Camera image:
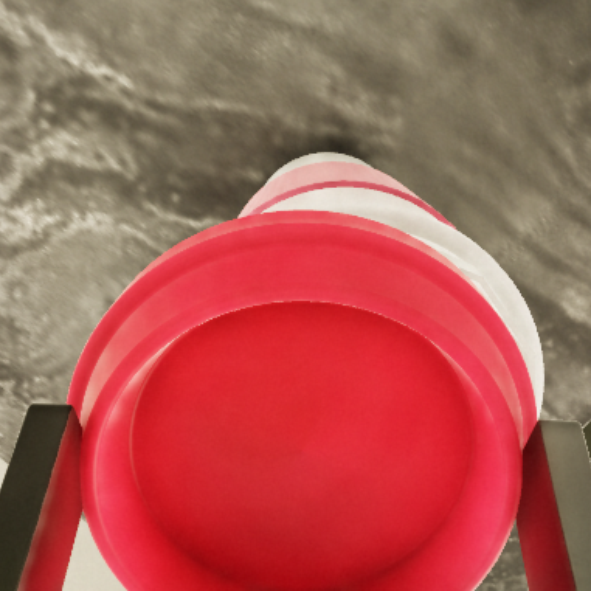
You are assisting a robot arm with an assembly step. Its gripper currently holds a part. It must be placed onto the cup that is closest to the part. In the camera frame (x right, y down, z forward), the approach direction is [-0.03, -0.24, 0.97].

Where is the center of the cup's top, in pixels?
(357, 414)
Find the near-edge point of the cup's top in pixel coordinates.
(343, 238)
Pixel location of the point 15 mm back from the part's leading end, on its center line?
(302, 463)
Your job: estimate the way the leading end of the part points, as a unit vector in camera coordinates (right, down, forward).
[-0.01, -0.28, 0.96]
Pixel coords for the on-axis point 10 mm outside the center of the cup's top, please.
(361, 438)
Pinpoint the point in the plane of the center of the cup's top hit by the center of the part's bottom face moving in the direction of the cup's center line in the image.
(302, 398)
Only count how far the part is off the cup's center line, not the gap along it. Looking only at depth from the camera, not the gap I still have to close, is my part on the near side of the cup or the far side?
It's on the near side.
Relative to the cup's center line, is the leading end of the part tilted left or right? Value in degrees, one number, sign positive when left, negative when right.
-1
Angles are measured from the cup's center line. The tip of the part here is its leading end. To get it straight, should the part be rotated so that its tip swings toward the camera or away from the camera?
Away from the camera
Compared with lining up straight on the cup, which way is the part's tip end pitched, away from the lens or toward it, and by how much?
Toward the lens, 2°
